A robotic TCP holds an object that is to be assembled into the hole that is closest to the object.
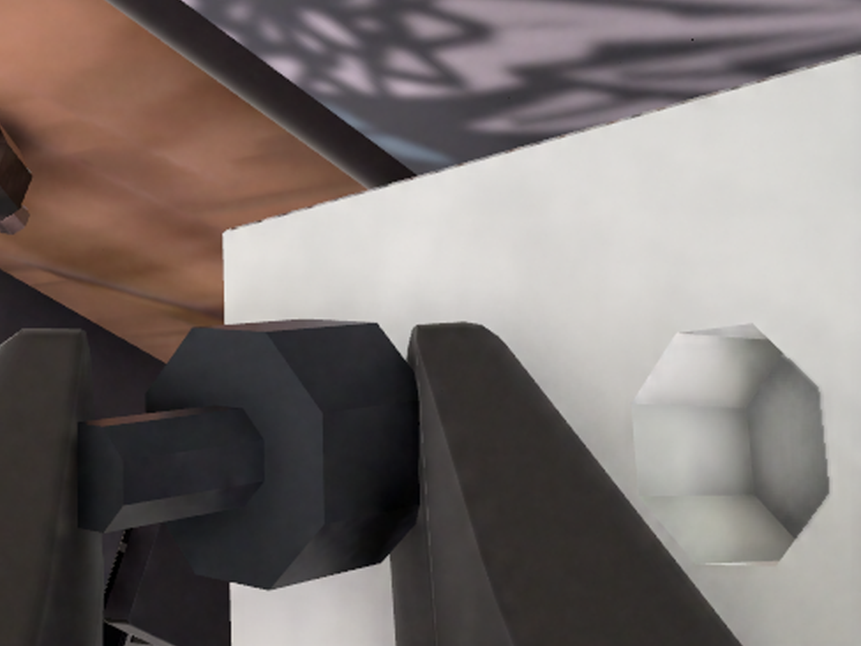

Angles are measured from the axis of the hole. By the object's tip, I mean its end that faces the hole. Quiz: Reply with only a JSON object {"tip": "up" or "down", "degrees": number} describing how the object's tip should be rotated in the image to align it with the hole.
{"tip": "down", "degrees": 6}

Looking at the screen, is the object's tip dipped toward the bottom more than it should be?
No

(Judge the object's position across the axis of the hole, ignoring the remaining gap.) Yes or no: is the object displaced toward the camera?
No

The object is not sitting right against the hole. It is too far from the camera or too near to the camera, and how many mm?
Too far from the camera, by 2.3 mm.

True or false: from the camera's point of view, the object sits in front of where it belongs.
False

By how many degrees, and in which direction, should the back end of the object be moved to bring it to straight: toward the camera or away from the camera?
11°, away from the camera

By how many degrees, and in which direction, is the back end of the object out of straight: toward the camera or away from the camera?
11°, toward the camera

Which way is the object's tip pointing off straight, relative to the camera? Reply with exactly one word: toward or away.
away
